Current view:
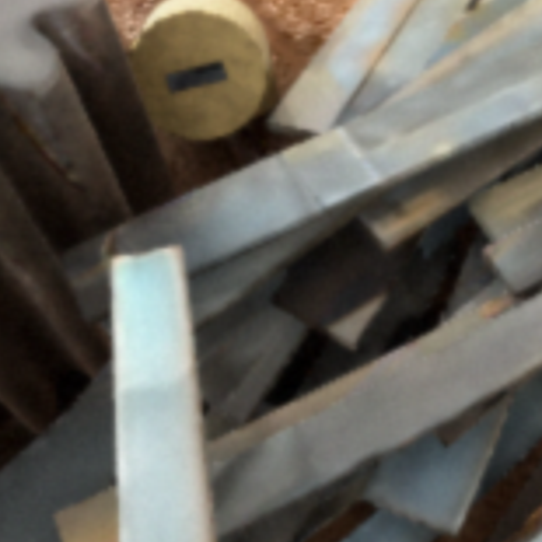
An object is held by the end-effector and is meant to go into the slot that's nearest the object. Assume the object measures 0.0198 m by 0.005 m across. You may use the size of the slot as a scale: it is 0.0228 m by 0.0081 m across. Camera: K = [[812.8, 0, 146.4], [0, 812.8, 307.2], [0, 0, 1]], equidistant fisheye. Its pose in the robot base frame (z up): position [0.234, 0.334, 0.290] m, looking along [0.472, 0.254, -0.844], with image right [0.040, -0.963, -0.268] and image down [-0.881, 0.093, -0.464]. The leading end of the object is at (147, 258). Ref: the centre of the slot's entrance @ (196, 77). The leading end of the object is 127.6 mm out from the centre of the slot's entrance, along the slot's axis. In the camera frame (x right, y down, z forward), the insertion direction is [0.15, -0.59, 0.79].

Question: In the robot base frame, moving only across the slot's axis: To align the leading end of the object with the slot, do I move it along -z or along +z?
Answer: +z
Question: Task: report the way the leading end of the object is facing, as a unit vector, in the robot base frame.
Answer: [0.97, 0.15, -0.21]
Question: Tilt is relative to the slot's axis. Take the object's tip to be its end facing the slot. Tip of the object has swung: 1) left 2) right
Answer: 1
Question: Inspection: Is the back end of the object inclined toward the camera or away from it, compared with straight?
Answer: The back end is inclined 8.2° away from the camera.
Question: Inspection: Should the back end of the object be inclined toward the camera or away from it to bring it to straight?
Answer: The back end should be inclined 8.2° toward the camera.
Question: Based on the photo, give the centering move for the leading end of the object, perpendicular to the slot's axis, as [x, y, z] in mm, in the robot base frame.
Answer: [2.4, -1.6, 5.0]
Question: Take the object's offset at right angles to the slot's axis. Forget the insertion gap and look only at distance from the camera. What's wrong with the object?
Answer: Too far from the camera.
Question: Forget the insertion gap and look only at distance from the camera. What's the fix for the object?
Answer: Move it toward the camera.
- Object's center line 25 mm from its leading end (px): (152, 327)
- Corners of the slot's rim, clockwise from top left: (166, 75), (220, 61), (226, 79), (172, 92)
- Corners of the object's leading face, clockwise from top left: (110, 258), (181, 245), (184, 258), (114, 271)
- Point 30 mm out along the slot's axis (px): (188, 104)
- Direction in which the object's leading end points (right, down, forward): [-0.05, -0.74, 0.67]
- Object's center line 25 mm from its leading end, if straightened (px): (132, 313)
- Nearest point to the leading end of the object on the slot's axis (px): (148, 240)
